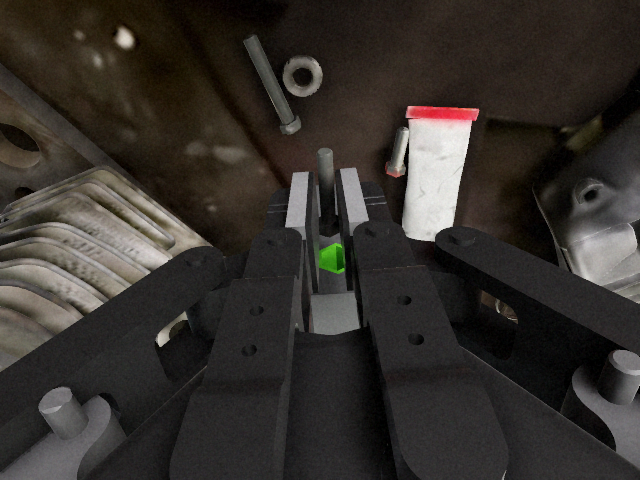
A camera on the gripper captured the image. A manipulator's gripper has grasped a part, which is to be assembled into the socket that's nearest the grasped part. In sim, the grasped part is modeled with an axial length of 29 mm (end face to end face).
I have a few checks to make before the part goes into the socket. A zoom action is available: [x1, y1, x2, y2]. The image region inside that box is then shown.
[240, 140, 460, 360]
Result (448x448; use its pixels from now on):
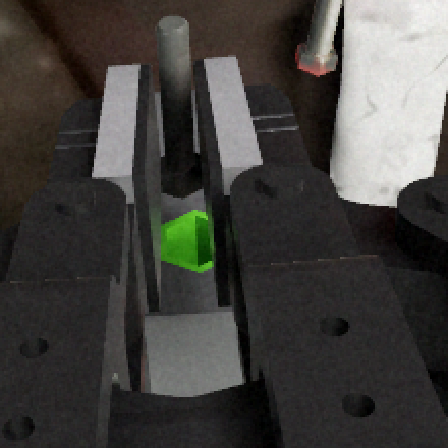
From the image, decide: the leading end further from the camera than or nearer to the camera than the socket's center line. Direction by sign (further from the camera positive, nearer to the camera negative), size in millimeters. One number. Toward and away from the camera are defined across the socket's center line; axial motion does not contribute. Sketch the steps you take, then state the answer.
Leading end at x=181, y=184, socket at x=197, y=240
Gap along the axis ≈ 17.8 mm
Pushed straight in, it lands at x=185, y=256
Its miss has a component of 15.5 px nearer to the camera
Scale that way ≈ 3.91 px/mm
Offset = 15.5 / 3.91 = 4.0 mm
Answer: -4.0
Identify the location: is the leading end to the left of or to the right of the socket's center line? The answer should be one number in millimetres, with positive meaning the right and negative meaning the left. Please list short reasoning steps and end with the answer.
Leading end at x=181, y=184, socket at x=197, y=240
Gap along the axis ≈ 17.8 mm
Pushed straight in, it lands at x=185, y=256
Its miss has a component of 12.4 px to the left
Scale that way ≈ 5.4 px/mm
Offset = 12.4 / 5.4 = 2.3 mm
Answer: -2.3
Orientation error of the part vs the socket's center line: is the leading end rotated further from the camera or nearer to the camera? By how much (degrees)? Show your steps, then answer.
If it were straight, the part would be seen about 48° from end-on
It's seen about 54° from end-on
Its rear end leans 54 - 48 = 6° further from the camera, so its leading end points nearer to the camera
Answer: 6° nearer
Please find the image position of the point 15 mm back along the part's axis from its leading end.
x=175, y=108
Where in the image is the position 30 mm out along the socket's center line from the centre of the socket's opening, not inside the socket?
x=192, y=112
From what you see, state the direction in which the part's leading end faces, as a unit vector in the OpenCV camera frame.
[0.07, 0.79, 0.61]
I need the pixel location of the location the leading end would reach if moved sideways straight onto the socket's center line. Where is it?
x=194, y=168
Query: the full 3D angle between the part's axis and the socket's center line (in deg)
6
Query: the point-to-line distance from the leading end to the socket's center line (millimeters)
4.6
